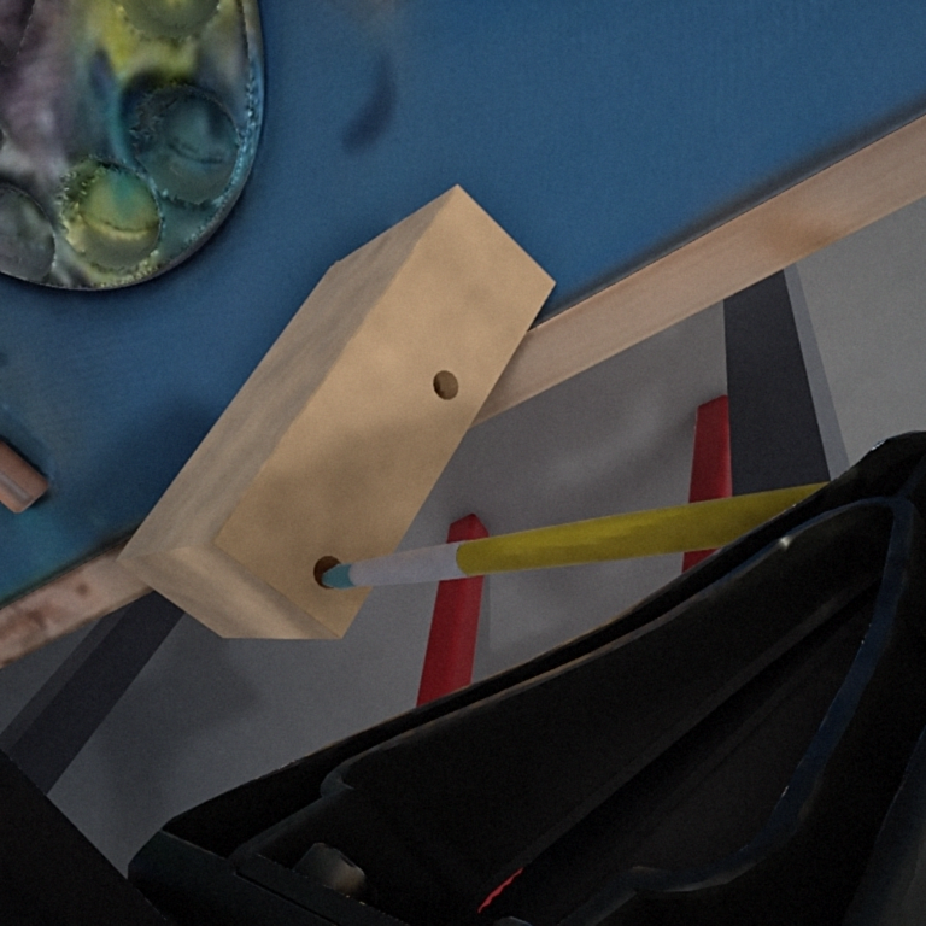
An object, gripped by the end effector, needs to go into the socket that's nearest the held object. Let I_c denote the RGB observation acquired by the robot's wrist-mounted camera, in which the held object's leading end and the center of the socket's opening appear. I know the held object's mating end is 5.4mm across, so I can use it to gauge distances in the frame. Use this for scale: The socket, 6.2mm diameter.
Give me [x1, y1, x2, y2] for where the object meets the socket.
[240, 480, 400, 640]
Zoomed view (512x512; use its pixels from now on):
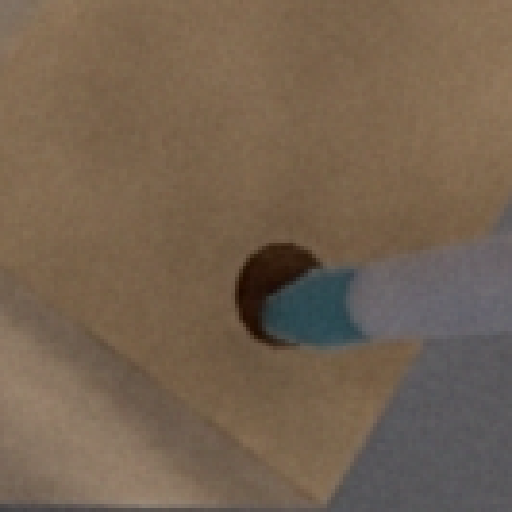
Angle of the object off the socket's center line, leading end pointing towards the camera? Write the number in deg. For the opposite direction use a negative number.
4
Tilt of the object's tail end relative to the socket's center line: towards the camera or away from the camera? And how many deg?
Away, 4 degrees
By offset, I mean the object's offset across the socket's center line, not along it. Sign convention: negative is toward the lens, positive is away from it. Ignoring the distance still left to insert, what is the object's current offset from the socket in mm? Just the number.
-2
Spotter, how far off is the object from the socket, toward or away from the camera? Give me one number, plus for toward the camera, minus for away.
+2 mm
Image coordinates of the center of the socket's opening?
x=283, y=295
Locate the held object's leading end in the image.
x=273, y=316
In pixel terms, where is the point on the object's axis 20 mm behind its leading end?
x=461, y=289
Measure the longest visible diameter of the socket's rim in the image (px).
107 px
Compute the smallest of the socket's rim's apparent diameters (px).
96 px
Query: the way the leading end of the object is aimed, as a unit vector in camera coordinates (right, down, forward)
[-0.59, 0.16, 0.79]
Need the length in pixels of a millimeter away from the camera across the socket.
15.7
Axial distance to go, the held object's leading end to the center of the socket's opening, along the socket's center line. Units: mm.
3 mm
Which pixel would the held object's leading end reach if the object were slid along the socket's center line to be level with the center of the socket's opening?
x=250, y=318
